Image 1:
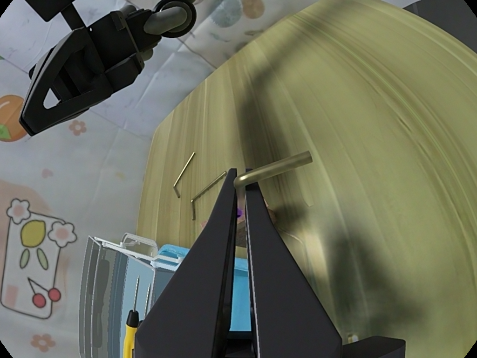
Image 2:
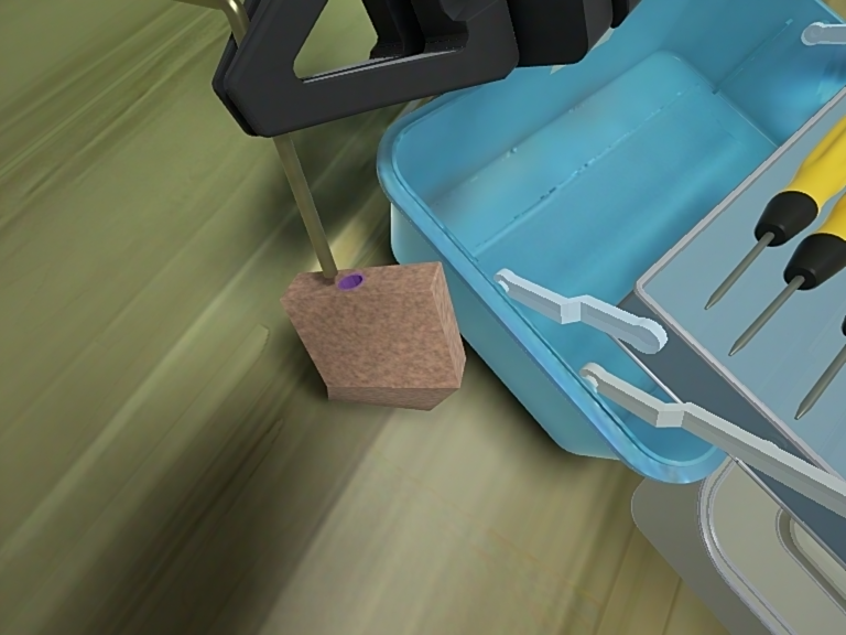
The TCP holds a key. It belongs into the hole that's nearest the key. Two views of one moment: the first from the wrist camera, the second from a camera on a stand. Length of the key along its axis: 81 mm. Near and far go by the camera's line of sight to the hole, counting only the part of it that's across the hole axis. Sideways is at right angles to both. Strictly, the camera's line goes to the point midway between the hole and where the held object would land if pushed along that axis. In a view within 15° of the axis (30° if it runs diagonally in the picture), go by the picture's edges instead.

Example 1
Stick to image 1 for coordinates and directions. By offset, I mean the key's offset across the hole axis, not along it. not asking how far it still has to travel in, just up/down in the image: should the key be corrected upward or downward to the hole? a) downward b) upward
a

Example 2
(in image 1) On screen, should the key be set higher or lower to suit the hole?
lower

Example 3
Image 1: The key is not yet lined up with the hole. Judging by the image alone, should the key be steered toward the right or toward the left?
Toward the left

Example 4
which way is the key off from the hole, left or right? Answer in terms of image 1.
right

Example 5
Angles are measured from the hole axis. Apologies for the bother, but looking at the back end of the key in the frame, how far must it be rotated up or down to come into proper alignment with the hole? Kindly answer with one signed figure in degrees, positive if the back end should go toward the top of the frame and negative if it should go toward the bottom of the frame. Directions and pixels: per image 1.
+4°

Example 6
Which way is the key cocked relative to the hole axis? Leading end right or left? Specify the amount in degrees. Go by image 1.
1° left
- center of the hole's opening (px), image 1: (236, 213)
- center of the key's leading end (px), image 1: (241, 207)
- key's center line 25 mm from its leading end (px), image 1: (241, 201)
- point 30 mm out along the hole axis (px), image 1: (234, 204)
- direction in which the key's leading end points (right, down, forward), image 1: [0.02, 0.28, 0.96]
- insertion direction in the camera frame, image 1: [0.03, 0.34, 0.94]
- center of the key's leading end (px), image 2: (331, 274)
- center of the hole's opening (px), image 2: (351, 281)
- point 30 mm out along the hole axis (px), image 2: (314, 193)
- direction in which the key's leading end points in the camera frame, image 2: [0.20, 0.79, 0.57]
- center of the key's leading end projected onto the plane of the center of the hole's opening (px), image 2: (336, 285)
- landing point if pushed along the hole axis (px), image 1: (241, 208)

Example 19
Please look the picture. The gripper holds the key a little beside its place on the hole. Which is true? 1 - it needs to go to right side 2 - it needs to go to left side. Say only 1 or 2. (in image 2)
1

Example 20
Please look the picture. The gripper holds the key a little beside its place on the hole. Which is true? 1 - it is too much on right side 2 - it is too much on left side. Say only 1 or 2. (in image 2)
2
